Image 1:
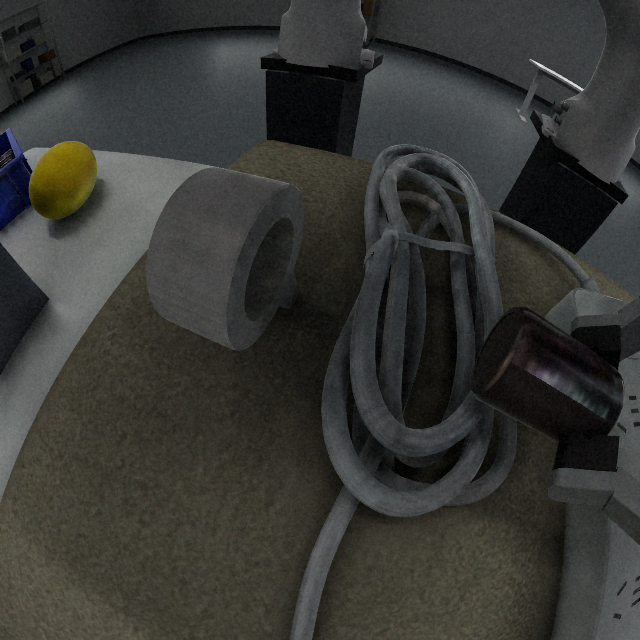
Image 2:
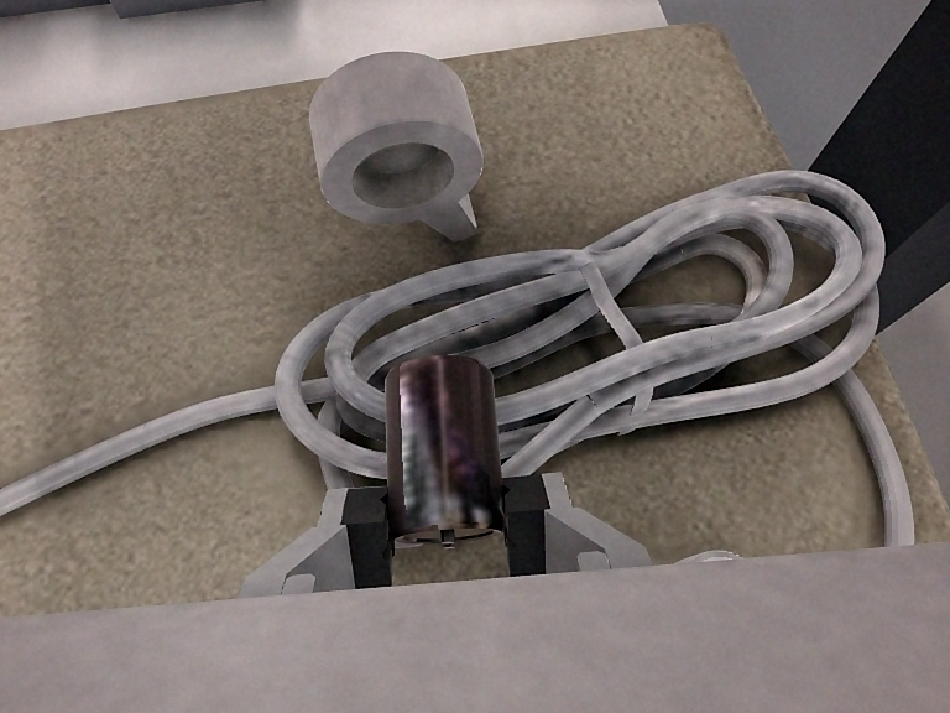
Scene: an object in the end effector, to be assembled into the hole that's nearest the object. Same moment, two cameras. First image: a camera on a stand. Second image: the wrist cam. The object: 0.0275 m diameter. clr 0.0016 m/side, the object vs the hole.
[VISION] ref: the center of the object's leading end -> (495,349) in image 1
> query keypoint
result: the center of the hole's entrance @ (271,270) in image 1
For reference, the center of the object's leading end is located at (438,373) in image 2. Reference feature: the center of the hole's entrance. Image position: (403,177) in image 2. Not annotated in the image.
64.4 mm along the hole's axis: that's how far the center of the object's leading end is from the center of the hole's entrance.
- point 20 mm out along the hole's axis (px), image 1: (338,294)
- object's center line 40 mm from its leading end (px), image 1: (592,407)
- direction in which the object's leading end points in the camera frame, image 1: [-0.87, -0.46, 0.19]
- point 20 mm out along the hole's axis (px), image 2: (416,235)
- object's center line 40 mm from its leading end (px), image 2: (448,533)
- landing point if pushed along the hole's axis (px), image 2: (394,168)
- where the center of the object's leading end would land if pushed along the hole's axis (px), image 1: (266,264)
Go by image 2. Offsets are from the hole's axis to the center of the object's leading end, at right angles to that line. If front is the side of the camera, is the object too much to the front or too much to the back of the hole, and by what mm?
Too much to the front, 5.2 mm.
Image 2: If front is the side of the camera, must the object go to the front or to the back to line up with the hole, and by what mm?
To the back, 5.2 mm.
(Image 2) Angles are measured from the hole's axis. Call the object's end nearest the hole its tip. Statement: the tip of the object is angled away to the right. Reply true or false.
true
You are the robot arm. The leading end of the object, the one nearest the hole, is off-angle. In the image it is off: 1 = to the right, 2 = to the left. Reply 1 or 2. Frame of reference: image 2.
1
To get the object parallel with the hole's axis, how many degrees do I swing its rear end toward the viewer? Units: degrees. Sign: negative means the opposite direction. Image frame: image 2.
0
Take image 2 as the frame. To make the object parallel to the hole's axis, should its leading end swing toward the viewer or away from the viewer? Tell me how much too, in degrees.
0°
